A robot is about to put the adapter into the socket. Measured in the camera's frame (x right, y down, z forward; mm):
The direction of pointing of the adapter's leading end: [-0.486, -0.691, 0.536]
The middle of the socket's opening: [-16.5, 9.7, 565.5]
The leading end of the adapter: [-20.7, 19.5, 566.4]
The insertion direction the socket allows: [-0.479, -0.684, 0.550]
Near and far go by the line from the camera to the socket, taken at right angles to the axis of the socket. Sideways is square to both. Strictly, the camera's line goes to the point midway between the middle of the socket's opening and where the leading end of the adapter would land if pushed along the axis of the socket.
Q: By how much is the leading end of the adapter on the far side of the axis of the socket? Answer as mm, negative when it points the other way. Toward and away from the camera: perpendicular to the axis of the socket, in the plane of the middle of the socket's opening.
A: 4.3

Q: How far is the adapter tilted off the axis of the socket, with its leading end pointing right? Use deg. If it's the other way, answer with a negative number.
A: -0.2

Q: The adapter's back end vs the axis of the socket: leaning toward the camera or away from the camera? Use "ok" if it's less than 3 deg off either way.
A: ok

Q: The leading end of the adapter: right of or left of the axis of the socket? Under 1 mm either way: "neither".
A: Left
